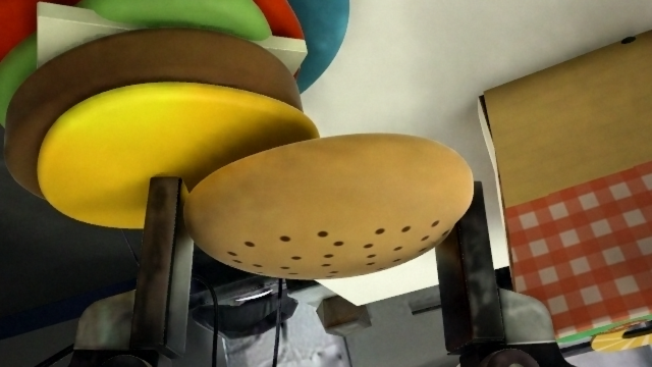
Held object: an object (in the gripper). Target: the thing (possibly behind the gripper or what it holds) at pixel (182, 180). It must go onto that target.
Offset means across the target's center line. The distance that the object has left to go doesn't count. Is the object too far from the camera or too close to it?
Too far from the camera, by 4 mm.

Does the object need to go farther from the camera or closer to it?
Closer to the camera, by 4 mm.

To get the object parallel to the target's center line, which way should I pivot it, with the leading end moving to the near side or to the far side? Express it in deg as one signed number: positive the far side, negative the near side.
1.6

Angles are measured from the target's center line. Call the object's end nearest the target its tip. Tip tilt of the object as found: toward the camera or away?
As found, the tip is tilted 1.6° toward the camera.

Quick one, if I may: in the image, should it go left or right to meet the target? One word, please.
left

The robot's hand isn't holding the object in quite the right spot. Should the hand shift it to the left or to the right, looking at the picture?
It should shift it to the left.
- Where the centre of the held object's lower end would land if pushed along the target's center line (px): [319, 161]
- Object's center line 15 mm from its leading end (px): [332, 242]

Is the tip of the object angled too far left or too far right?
Too far right
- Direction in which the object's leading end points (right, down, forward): [-0.12, -0.93, 0.35]
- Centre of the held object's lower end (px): [324, 183]
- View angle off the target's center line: 65.8 degrees
